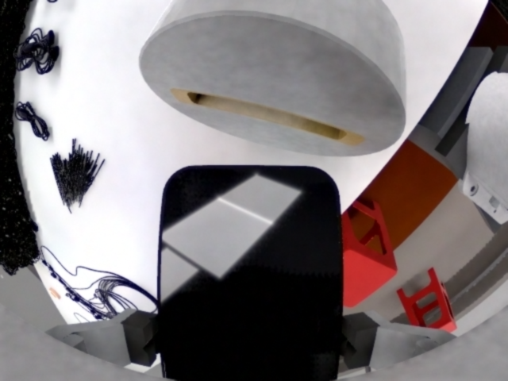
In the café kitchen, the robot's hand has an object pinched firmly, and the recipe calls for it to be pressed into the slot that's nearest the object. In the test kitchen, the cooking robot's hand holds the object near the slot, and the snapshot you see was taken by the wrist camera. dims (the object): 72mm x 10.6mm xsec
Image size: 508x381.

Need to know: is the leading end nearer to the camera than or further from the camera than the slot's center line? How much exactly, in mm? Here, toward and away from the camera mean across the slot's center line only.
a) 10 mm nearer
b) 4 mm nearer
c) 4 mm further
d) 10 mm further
b

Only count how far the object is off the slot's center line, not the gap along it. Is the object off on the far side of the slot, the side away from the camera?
No

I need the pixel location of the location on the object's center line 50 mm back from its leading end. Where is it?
[249, 292]

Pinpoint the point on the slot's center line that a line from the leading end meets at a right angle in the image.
[250, 168]

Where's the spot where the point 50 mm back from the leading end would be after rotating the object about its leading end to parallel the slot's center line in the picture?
[220, 280]

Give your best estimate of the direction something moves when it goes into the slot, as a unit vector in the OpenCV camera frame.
[0.26, -0.96, 0.04]

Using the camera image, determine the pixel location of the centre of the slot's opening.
[265, 113]

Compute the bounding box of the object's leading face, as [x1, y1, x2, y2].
[180, 163, 322, 172]

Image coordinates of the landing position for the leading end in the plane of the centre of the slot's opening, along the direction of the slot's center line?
[267, 110]

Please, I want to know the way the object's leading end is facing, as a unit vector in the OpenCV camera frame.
[0.01, -0.96, 0.28]

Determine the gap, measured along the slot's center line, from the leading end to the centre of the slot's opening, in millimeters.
26 mm

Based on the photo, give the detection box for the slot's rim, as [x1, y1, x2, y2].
[184, 91, 349, 140]

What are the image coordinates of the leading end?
[251, 167]

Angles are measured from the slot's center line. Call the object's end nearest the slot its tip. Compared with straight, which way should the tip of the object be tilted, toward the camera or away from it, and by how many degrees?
Toward the camera, 15°

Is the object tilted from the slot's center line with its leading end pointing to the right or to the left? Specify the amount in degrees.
Left, 14 degrees

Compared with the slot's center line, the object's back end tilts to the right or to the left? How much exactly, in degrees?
Right, 14 degrees
